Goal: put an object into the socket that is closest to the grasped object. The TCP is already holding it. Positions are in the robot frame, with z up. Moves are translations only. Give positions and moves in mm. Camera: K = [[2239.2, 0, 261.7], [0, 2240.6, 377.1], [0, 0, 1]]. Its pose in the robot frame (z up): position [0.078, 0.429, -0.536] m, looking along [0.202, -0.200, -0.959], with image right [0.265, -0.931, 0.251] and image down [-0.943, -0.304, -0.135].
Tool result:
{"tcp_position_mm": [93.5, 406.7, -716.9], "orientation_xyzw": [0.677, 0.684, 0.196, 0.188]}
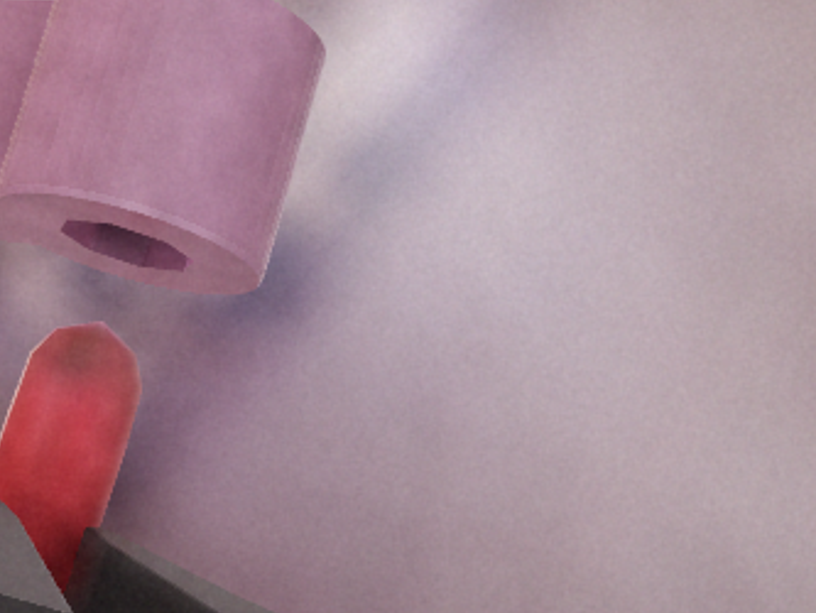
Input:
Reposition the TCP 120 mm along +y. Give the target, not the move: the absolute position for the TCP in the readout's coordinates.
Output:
[93.5, 526.7, -716.9]
